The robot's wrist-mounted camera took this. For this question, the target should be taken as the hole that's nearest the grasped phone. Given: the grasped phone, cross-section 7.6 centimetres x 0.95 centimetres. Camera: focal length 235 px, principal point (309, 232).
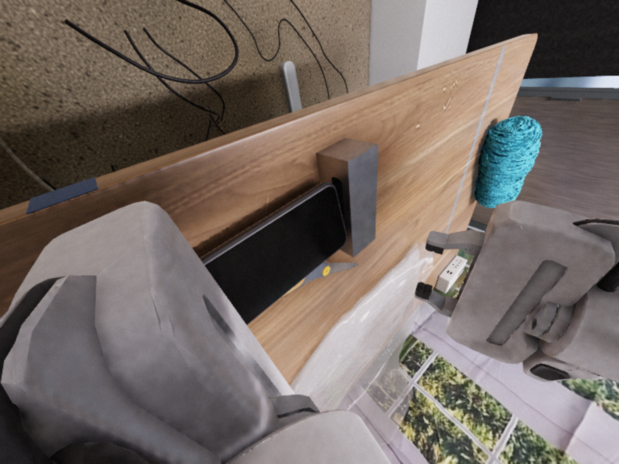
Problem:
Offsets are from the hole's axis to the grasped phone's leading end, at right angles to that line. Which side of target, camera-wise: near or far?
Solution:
Near.

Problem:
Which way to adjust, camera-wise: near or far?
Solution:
Far.

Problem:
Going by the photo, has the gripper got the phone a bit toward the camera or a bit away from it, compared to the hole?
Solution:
A bit toward the camera, 3 mm.

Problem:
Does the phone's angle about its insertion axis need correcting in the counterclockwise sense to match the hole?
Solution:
No.
